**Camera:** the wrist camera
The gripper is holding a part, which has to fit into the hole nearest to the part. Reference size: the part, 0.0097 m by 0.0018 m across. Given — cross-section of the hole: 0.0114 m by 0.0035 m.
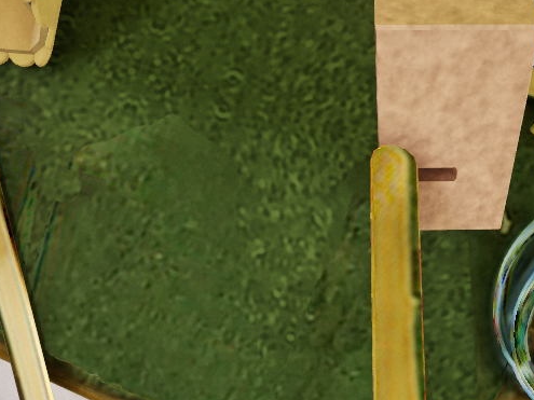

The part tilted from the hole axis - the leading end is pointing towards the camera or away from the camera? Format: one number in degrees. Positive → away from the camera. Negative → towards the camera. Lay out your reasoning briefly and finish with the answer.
If it were straight, the part would be seen about 35° from end-on
It's seen about 51° from end-on
Its back end leans 51 - 35 = 16° away from the camera, so its leading end points towards the camera
=> -16
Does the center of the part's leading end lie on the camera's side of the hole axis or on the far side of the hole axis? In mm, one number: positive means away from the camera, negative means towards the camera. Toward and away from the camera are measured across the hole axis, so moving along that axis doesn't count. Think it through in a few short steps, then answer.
Leading end at x=393, y=146, hole at x=431, y=174
Gap along the axis ≈ 2.8 mm
Pushed straight in, it lands at x=392, y=138
Its miss has a component of 39.8 px towards the camera
Scale that way ≈ 4.17 px/mm
Offset = 39.8 / 4.17 = 9.5 mm
=> -9.5
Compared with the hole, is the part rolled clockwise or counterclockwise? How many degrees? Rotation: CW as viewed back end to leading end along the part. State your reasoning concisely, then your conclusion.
Across its leading end, its midline runs from x=376, y=144 to x=410, y=149
Matched to the hole, that would run from x=376, y=146 to x=410, y=146
So it's rolled about 12° clockwise
=> 12° clockwise
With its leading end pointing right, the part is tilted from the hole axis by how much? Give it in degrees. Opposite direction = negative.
2
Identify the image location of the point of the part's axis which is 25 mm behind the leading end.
x=396, y=257
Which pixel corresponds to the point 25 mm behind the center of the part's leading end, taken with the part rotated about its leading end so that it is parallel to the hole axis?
x=397, y=233
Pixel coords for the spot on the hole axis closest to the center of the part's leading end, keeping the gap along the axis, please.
x=432, y=183
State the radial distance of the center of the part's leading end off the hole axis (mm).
12.2
